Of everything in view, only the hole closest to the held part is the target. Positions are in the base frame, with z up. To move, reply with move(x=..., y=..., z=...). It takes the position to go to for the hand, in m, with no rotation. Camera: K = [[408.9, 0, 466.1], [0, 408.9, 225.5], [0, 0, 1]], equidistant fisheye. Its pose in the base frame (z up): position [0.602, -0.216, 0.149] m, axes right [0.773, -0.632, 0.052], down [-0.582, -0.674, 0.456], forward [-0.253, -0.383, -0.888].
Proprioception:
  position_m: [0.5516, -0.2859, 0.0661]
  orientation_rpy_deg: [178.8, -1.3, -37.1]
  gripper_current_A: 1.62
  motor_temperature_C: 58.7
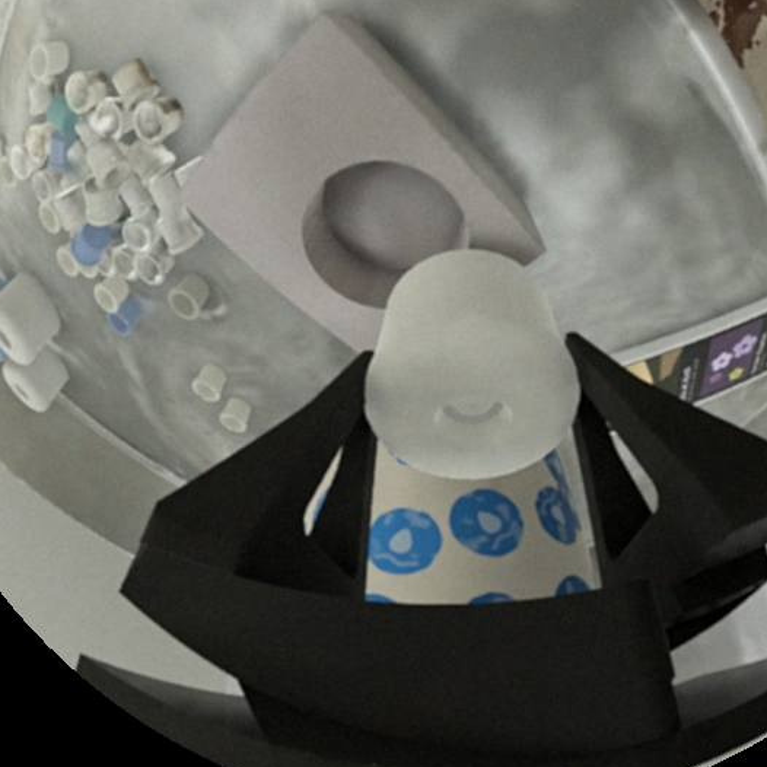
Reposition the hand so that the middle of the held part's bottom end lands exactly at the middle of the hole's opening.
move(x=0.5455, y=-0.2482, z=0.0509)
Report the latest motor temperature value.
58.7 C
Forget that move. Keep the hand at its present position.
move(x=0.5516, y=-0.2859, z=0.0661)
